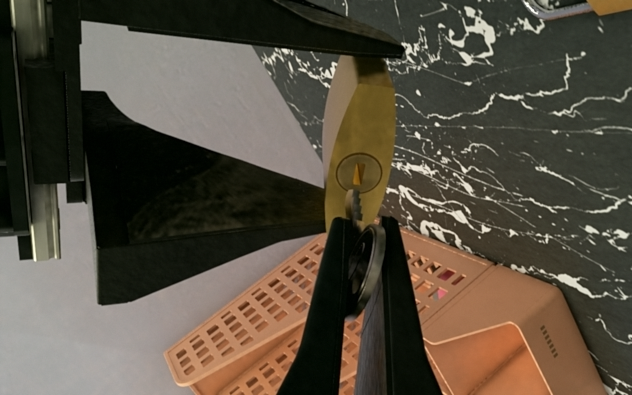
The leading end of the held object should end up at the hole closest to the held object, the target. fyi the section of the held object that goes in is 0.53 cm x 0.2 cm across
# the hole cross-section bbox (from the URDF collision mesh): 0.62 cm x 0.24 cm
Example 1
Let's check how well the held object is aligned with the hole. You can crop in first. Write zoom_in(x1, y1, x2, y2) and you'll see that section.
zoom_in(260, 160, 400, 300)
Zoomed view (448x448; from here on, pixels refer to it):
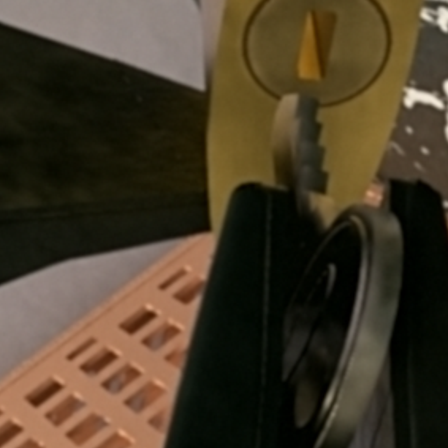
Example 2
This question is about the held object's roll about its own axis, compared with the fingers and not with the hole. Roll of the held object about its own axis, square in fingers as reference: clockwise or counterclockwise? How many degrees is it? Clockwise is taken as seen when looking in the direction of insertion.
Clockwise, 12 deg
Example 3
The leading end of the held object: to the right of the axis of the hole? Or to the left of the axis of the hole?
Left
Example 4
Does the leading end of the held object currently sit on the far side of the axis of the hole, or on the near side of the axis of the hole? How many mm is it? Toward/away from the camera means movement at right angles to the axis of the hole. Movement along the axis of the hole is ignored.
Near side, 0.6 mm
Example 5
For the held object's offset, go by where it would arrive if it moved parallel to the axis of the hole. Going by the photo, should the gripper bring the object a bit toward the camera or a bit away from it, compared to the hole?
A bit away from the camera, 0.6 mm.
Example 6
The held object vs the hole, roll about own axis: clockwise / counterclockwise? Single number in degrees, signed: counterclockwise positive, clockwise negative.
-11
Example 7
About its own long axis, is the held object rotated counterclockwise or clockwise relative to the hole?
Clockwise
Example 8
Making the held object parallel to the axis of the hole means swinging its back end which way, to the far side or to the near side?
Far side
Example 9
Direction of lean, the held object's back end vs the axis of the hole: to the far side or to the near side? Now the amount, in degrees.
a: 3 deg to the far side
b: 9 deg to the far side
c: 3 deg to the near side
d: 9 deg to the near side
c
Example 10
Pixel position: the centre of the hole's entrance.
(317, 44)
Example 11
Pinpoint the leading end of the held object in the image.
(289, 108)
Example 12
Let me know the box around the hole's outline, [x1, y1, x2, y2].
[296, 8, 338, 80]
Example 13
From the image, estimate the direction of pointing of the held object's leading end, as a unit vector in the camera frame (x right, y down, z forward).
[0.00, -0.46, 0.89]
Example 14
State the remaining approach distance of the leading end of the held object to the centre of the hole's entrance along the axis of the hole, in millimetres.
10.4 mm
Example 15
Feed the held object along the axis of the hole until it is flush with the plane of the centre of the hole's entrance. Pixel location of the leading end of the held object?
(281, 42)
